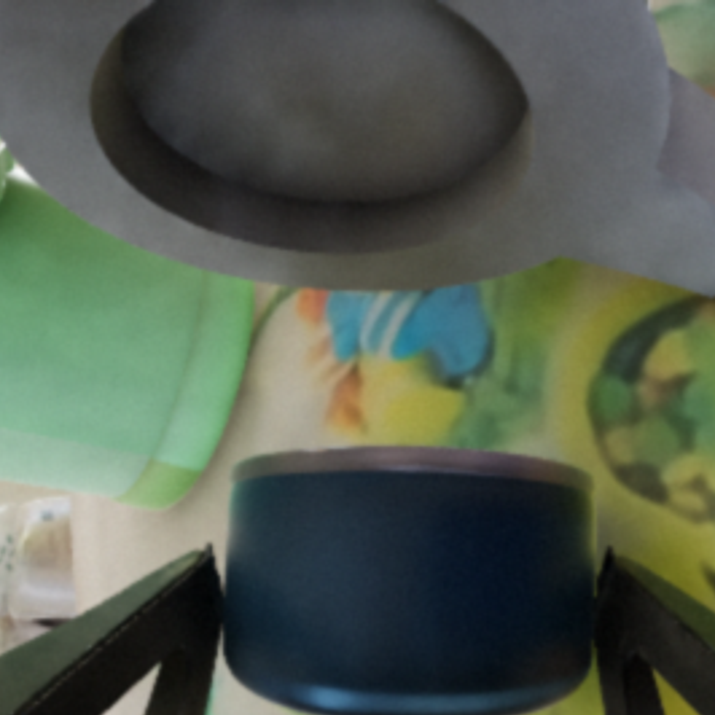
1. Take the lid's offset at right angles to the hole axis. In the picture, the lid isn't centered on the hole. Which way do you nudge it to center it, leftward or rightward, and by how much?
Leftward, 27.3 mm
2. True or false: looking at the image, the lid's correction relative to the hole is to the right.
False
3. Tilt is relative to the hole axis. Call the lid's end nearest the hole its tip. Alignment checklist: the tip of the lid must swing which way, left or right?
right
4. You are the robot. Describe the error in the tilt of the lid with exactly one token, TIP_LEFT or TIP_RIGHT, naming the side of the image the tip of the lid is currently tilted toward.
TIP_LEFT
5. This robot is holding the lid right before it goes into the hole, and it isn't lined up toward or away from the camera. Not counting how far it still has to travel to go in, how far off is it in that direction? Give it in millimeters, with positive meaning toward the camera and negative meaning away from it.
-30.5 mm
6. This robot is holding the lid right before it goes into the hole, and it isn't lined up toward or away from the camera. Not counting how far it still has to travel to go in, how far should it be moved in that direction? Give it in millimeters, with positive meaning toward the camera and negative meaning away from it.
+30.5 mm
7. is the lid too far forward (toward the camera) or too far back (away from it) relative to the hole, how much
too far back, 30.5 mm
